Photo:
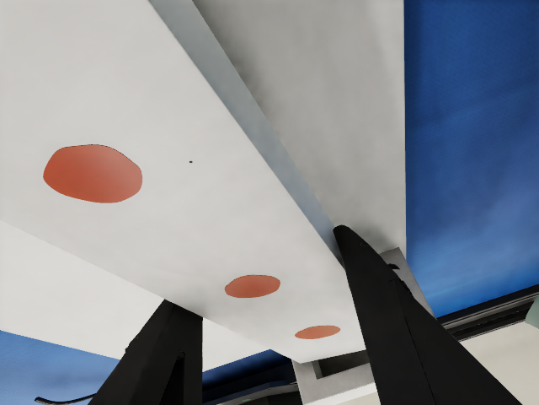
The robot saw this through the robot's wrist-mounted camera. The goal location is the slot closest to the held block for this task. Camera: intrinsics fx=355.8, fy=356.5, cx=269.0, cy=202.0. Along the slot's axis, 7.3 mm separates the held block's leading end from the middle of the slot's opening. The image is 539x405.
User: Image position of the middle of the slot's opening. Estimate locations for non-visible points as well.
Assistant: (360, 345)
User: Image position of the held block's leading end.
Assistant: (343, 338)
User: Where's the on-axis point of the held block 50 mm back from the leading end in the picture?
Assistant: (313, 313)
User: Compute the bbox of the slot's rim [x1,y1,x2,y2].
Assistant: [306, 311, 418, 379]
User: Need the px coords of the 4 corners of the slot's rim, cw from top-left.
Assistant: (306, 344), (402, 311), (418, 346), (316, 379)
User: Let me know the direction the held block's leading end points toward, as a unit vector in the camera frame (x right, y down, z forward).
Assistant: [0.43, 0.51, 0.75]
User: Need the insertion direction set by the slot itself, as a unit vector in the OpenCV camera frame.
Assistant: [0.30, 0.52, 0.80]
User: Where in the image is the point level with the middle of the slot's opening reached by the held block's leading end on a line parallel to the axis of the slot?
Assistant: (345, 341)
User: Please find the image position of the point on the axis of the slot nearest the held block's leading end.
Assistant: (358, 342)
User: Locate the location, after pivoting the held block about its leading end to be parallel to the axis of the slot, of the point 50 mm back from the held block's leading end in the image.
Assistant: (329, 314)
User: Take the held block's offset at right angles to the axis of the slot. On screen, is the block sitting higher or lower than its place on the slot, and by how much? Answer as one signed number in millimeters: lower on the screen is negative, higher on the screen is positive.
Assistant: +2.7 mm
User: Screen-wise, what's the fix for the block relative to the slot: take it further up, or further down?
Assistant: Take it further down on the screen.
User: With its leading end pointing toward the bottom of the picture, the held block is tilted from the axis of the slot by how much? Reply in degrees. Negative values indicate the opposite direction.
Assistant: 1
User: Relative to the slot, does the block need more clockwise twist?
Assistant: No.
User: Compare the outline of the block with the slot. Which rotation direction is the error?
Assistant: Clockwise
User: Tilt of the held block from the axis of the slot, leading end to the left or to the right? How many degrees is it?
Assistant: Right, 8 degrees
